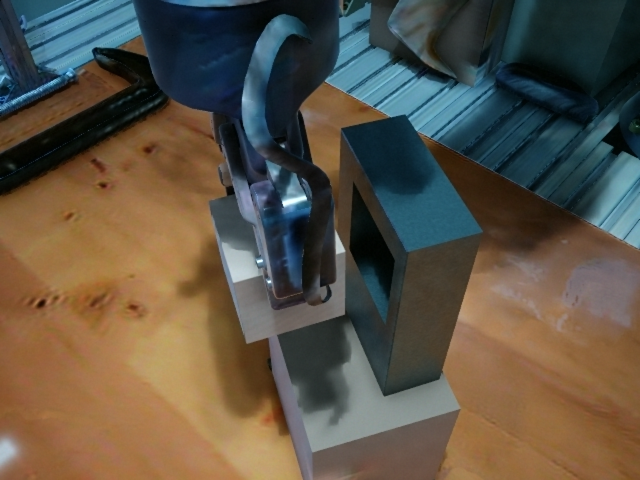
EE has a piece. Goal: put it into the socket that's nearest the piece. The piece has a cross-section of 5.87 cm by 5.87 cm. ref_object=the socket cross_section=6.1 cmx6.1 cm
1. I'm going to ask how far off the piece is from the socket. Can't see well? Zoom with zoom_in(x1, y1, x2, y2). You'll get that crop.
zoom_in(180, 60, 540, 420)
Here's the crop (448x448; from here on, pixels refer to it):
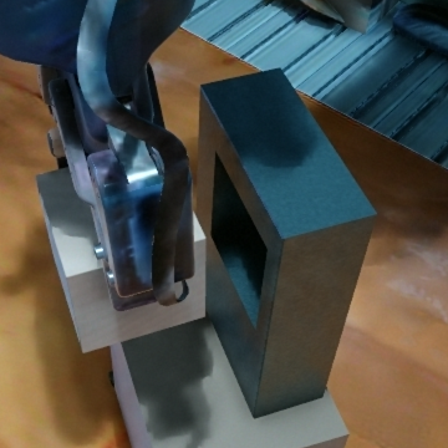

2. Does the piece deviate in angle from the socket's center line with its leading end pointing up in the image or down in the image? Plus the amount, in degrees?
up, 1 degree

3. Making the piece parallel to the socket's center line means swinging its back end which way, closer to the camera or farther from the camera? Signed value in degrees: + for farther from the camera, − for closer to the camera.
-1

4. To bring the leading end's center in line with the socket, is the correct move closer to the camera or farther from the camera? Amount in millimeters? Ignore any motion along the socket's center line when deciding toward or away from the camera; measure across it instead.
0 mm

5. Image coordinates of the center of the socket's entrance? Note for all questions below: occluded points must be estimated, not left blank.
[235, 241]

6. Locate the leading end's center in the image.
[184, 231]

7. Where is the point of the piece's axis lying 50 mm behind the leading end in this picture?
[77, 260]

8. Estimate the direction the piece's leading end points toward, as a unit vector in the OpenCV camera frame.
[0.95, -0.26, 0.19]

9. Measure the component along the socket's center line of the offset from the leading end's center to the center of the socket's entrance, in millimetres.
22 mm

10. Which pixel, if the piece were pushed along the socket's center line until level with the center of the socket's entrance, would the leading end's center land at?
[229, 219]

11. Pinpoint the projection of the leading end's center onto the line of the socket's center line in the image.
[189, 253]
